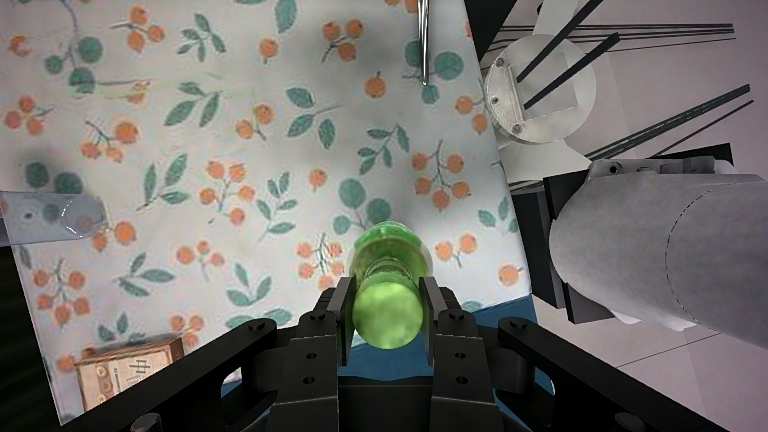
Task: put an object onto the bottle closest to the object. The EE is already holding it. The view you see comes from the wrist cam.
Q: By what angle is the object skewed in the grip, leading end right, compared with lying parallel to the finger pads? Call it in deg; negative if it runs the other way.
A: 0

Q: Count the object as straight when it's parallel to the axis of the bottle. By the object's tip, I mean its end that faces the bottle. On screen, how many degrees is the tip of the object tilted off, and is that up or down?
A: 7°, up
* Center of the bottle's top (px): [388, 288]
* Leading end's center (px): [387, 300]
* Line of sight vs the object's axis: 22°
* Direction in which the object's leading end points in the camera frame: [0.02, -0.13, 0.99]
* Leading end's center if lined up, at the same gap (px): [387, 300]
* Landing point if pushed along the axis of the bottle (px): [388, 288]
